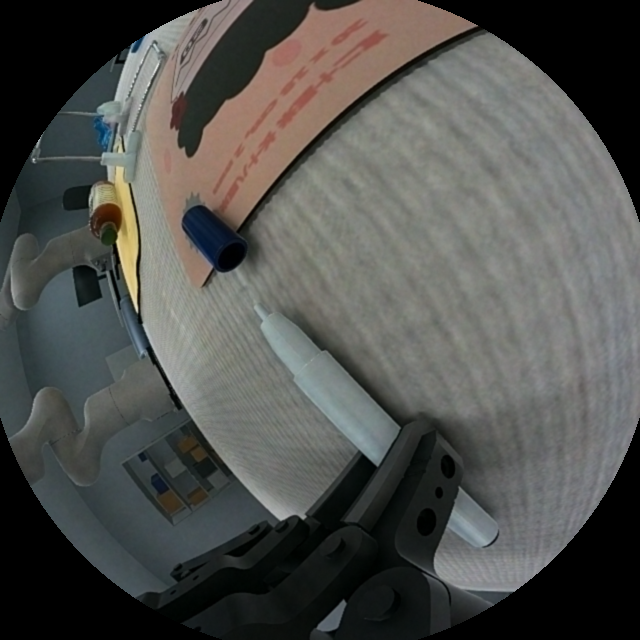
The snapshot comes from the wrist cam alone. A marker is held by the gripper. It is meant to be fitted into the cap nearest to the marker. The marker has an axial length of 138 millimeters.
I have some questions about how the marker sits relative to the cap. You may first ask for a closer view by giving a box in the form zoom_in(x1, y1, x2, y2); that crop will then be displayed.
zoom_in(190, 210, 370, 390)
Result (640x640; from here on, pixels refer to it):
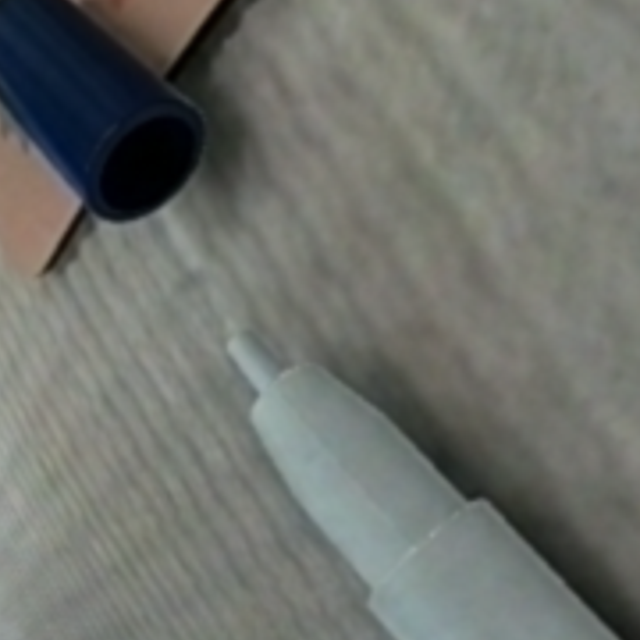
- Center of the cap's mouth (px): (148,164)
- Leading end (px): (239,340)
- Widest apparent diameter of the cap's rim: 115 px
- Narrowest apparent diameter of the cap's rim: 71 px
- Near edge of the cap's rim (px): (123,136)
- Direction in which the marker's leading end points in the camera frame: [-0.67, -0.71, 0.21]
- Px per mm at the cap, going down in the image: 10.0
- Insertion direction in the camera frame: [-0.71, -0.67, 0.22]
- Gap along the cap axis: 19.4 mm
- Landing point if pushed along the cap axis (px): (128,221)
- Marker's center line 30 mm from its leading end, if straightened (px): (466,568)
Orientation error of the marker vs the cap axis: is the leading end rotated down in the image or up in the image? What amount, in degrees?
Up, 3°
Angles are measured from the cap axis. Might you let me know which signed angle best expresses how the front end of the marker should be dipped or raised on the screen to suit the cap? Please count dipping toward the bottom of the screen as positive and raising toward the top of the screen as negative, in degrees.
+3°
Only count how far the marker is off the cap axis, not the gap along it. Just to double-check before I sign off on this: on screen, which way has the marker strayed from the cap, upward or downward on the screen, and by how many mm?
Downward, 5.5 mm
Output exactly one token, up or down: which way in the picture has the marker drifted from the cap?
down
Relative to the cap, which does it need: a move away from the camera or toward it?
toward
